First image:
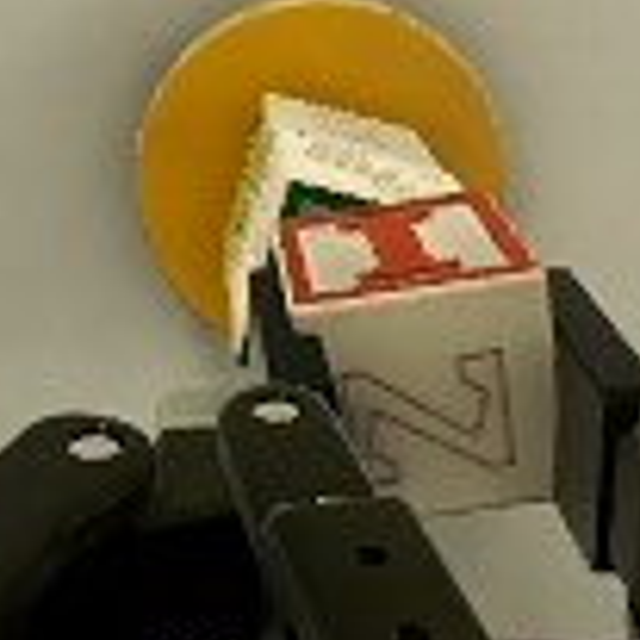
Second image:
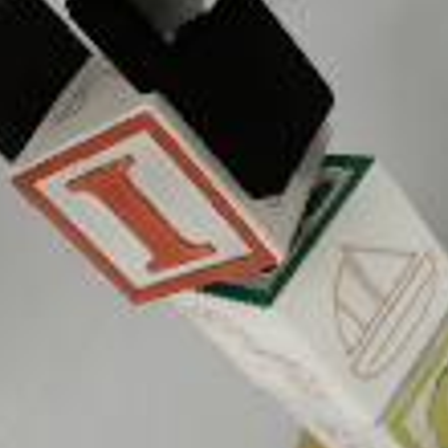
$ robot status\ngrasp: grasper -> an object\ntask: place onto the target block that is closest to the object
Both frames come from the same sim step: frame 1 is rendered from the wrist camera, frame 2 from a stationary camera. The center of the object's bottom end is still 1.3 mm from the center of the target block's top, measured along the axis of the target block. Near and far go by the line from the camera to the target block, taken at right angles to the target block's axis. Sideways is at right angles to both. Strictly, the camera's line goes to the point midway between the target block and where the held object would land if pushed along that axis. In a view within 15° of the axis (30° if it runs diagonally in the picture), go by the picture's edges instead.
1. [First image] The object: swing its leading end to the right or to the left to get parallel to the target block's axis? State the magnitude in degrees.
right, 1°

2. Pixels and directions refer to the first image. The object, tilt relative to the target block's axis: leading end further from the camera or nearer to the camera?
nearer

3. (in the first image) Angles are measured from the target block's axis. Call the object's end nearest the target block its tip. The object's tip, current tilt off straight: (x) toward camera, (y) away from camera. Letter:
x

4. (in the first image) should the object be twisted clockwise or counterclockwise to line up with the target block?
clockwise

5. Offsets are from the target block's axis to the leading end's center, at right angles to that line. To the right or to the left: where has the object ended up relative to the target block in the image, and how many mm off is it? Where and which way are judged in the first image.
To the right, 4.0 mm

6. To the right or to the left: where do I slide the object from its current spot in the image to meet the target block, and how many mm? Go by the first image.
To the left, 4.0 mm

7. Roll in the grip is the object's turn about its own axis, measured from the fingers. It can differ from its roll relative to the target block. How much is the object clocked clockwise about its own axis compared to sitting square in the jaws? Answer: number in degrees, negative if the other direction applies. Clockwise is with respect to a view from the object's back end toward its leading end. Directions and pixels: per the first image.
-9
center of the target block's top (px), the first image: [360, 298]
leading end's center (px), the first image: [391, 302]
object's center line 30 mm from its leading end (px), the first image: [433, 406]
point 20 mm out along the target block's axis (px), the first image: [377, 355]
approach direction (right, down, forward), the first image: [0.07, -0.18, 0.98]
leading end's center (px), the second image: [236, 218]
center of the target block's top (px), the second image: [261, 220]
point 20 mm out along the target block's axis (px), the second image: [181, 130]
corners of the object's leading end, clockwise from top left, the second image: [196, 181], [338, 129], [286, 266], [134, 310]
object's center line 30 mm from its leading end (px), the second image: [112, 77]
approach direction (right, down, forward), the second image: [0.57, 0.51, 0.64]
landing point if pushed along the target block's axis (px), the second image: [240, 223]
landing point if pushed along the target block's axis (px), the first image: [389, 298]

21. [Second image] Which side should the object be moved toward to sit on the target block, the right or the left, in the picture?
right

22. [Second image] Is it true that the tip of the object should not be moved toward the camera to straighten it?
Yes

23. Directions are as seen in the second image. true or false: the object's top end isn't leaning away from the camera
false
